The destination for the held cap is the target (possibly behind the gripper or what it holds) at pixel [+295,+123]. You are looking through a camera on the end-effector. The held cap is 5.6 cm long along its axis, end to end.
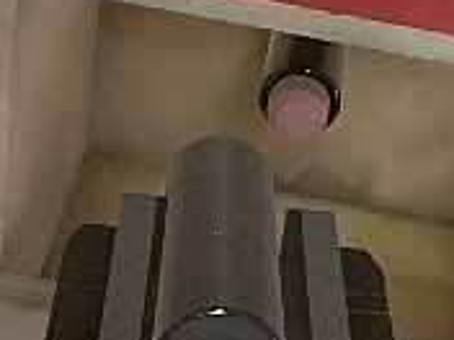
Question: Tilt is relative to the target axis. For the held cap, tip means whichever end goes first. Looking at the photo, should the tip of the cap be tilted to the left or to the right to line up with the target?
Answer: To the right.
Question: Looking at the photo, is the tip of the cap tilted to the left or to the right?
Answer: To the left.
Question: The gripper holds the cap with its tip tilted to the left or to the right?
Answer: The tip is tilted to the left.
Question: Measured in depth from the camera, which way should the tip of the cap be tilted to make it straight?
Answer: Toward the camera
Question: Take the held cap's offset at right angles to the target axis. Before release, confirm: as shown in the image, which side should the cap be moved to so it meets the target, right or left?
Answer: Right
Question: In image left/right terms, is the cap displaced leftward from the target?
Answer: Yes
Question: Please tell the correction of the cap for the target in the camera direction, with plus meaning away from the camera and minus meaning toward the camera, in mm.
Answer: +5 mm
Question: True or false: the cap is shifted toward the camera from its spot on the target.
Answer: True
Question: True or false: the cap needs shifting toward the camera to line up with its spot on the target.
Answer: False
